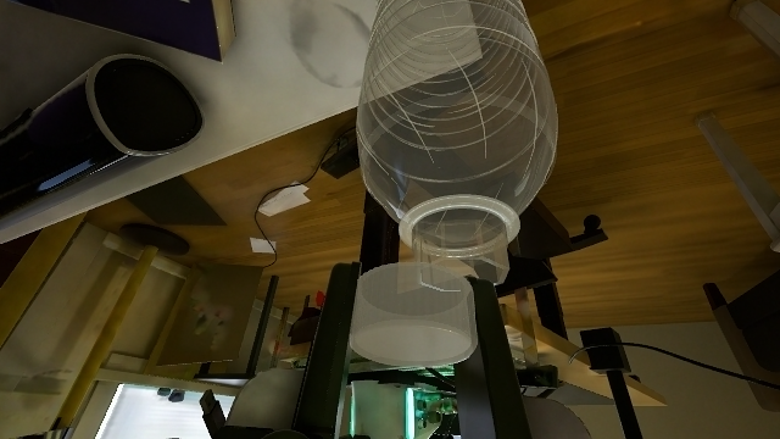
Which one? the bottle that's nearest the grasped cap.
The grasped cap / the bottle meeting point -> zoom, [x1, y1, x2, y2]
[290, 159, 570, 439]
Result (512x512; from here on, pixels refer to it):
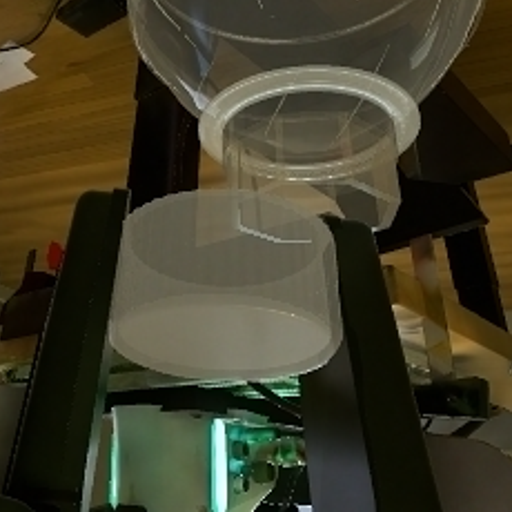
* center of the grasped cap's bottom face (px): (223, 246)
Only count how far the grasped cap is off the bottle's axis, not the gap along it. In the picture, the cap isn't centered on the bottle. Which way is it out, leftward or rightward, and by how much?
Leftward, 11.9 mm
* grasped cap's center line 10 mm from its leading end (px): (223, 319)
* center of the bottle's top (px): (311, 214)
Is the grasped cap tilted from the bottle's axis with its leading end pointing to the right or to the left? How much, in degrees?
left, 1°
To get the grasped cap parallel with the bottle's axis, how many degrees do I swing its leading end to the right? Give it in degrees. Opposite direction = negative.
+1
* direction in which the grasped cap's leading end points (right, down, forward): [0.05, -0.76, 0.65]
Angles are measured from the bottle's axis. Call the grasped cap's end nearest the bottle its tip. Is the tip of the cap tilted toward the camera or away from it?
away
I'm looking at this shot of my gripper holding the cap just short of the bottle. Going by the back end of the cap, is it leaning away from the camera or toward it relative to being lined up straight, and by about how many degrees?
Toward the camera, 8°
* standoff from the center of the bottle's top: 4.7 mm
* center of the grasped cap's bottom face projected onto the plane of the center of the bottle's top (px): (224, 214)
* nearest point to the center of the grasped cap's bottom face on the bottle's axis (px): (313, 247)
